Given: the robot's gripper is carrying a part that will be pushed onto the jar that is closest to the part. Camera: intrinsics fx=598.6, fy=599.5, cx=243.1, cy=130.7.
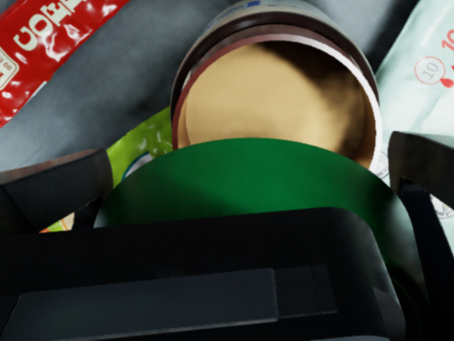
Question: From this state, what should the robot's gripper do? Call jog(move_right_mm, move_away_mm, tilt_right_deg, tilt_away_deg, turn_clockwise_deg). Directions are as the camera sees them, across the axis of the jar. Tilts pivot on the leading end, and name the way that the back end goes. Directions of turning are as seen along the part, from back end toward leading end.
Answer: jog(6.6, -10.5, 0, -22, 0)
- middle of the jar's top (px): (276, 139)
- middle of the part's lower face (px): (252, 257)
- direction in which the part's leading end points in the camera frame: [0.02, -0.64, 0.77]
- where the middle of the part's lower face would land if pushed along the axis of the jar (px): (254, 174)
